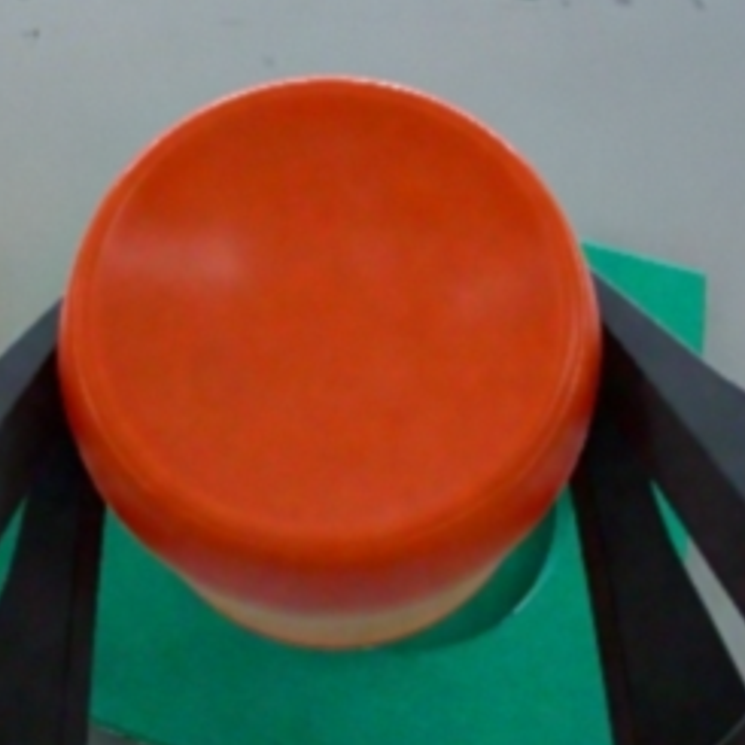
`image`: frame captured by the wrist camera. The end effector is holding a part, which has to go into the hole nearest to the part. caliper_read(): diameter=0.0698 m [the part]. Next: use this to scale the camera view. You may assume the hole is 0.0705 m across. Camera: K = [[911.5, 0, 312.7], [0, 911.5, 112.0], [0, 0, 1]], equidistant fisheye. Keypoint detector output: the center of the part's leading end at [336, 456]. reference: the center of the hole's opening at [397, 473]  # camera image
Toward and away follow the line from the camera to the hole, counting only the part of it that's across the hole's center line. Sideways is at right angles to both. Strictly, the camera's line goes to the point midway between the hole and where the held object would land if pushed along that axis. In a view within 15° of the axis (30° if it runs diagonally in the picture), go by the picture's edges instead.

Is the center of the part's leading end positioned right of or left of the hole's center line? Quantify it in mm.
Left, 12 mm
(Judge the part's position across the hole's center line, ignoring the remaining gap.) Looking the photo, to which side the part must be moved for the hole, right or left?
Right
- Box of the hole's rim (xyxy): [211, 315, 572, 652]
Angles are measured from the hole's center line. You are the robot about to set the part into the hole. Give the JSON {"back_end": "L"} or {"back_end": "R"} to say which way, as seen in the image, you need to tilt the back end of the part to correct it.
{"back_end": "R"}
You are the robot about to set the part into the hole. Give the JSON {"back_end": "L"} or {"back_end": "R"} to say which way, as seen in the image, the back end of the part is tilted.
{"back_end": "L"}
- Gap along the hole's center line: 10 mm
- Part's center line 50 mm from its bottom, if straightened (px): [372, 323]
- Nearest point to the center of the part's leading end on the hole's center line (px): [406, 454]
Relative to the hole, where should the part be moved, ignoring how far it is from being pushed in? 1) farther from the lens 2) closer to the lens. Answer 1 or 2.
1
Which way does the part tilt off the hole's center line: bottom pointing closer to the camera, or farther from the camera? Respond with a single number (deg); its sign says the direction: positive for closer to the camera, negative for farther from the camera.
-12.5
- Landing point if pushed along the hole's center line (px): [331, 475]
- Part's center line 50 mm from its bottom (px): [332, 391]
